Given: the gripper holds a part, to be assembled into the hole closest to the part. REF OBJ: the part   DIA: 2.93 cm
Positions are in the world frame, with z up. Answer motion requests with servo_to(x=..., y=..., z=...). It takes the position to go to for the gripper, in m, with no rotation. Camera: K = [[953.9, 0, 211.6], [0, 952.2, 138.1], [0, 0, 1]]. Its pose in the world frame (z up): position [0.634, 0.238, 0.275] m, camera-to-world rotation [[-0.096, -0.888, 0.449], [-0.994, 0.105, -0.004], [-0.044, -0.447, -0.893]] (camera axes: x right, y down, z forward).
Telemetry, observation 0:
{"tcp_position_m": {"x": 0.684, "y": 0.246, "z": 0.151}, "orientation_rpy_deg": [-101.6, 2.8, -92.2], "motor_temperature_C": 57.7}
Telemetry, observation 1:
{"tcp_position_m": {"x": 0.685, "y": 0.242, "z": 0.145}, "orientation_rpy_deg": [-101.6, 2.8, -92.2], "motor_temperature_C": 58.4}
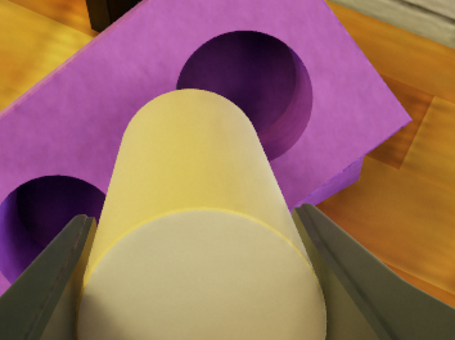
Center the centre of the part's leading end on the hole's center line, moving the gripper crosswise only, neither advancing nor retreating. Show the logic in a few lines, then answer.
Now at {"x": 0.685, "y": 0.242, "z": 0.145}
Move by {"x": 0.007, "y": -0.013, "z": 0.006}
x: 0.685 + 0.007 = 0.692
y: 0.242 - 0.013 = 0.229
z: 0.145 + 0.006 = 0.151
=> servo_to(x=0.692, y=0.229, z=0.151)
